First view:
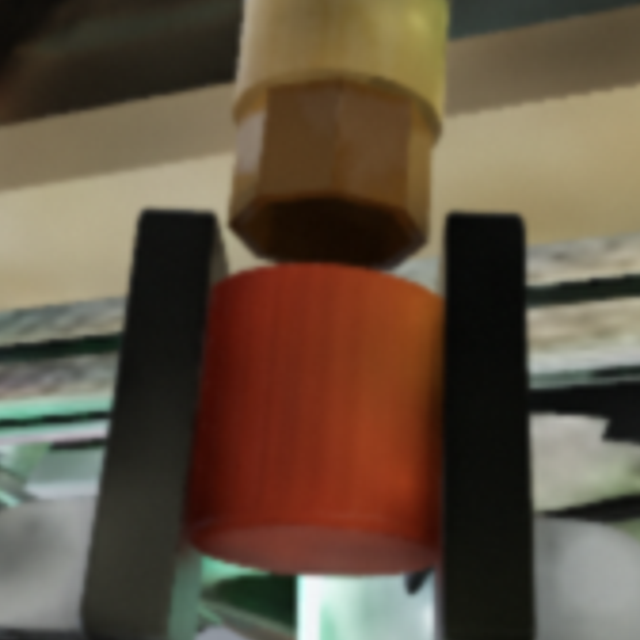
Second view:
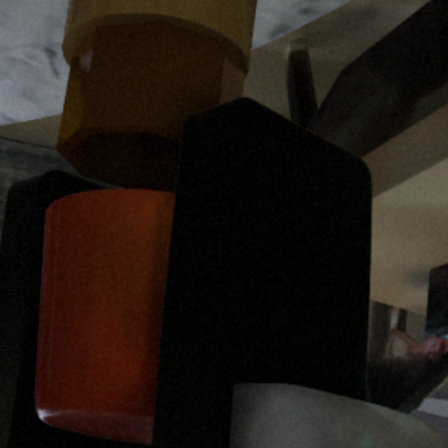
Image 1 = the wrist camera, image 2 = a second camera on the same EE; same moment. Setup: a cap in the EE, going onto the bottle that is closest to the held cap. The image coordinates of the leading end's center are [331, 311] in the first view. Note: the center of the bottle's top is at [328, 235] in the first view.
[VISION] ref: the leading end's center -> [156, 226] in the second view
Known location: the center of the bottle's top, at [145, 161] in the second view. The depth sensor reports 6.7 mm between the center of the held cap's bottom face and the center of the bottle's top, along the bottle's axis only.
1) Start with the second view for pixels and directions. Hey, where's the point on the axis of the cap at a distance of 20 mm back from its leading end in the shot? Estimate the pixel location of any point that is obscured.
[134, 416]
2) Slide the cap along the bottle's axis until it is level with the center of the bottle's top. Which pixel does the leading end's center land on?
[164, 167]
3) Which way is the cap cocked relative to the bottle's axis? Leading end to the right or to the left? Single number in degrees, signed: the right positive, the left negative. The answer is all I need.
-1
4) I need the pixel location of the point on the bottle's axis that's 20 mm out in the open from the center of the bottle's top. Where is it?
[118, 345]
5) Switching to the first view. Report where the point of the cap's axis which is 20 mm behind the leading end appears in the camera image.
[315, 535]
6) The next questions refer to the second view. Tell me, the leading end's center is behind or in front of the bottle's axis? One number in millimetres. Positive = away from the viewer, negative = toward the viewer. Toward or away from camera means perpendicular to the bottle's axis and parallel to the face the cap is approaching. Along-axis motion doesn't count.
+0.9
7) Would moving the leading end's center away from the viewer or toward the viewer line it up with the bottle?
Toward
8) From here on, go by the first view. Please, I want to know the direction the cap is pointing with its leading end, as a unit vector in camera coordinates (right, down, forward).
[0.07, -0.85, 0.53]
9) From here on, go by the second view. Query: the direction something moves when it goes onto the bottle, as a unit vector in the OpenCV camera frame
[0.15, -0.94, 0.30]
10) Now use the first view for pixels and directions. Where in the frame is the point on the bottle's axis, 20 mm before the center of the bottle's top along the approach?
[311, 446]
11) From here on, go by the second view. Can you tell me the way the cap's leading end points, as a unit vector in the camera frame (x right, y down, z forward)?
[0.13, -0.95, 0.29]
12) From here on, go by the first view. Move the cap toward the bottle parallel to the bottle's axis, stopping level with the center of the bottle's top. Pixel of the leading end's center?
[336, 245]
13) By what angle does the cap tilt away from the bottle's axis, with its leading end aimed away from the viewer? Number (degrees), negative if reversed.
-1
